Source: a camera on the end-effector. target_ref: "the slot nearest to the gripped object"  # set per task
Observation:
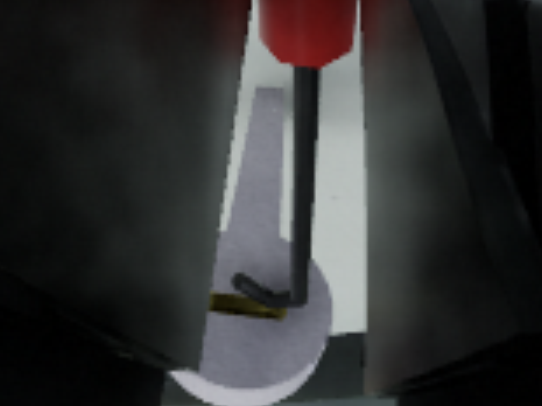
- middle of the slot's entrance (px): (244, 306)
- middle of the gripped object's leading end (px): (271, 303)
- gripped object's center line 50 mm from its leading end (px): (268, 218)
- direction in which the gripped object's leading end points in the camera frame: [0.06, 0.69, 0.72]
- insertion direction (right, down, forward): [-0.05, 0.68, 0.73]
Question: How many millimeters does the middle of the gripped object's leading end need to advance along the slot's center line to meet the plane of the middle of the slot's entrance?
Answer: Hard to tell at this size: roughly 0 to 7 mm. A closer look would settle it.
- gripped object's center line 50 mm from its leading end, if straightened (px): (291, 222)
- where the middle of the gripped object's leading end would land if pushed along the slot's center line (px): (270, 308)
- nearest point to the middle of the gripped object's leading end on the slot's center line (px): (245, 300)
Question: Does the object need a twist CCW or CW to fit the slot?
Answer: It needs a 6° twist CCW.
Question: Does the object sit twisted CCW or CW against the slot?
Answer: It sits twisted 6° CW.
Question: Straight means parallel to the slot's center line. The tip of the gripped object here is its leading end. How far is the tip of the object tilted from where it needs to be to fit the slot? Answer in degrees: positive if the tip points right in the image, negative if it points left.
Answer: +6°
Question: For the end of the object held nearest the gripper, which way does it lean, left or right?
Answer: left
